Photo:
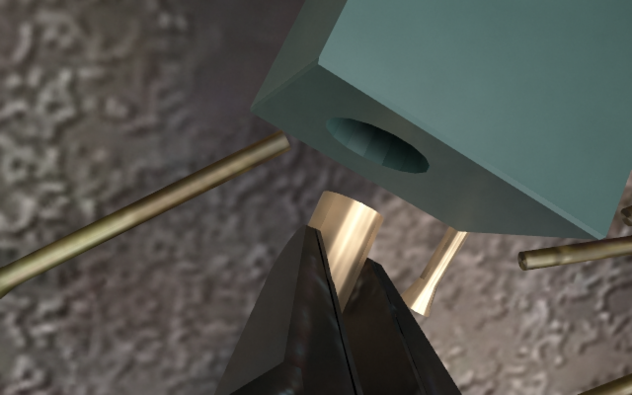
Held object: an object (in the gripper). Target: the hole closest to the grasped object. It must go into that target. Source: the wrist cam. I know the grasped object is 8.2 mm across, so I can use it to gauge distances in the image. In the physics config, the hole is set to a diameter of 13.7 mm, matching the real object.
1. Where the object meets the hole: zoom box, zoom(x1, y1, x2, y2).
zoom(270, 70, 470, 270)
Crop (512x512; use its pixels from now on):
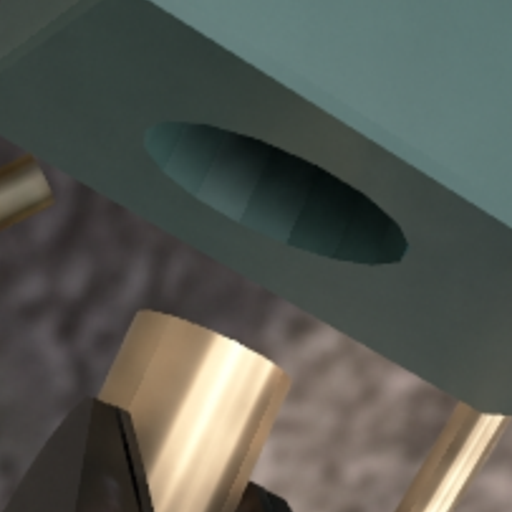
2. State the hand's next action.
Move the object 2 mm to the near side. Then slide it straight in.
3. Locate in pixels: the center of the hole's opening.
(273, 196)
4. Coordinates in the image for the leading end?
(213, 348)
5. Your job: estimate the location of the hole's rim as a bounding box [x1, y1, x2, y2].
[144, 121, 410, 265]
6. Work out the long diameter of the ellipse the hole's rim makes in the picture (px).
288 px
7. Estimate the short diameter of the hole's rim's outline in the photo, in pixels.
85 px
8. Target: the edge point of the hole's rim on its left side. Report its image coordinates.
(142, 136)
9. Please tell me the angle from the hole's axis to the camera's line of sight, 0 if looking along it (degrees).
73 deg
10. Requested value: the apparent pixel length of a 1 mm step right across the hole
20.7
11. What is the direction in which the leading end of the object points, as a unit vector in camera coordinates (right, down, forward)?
[0.42, -0.90, 0.15]
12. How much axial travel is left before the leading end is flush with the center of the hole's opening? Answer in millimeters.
8 mm
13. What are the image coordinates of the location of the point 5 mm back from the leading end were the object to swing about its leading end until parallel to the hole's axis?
(171, 440)
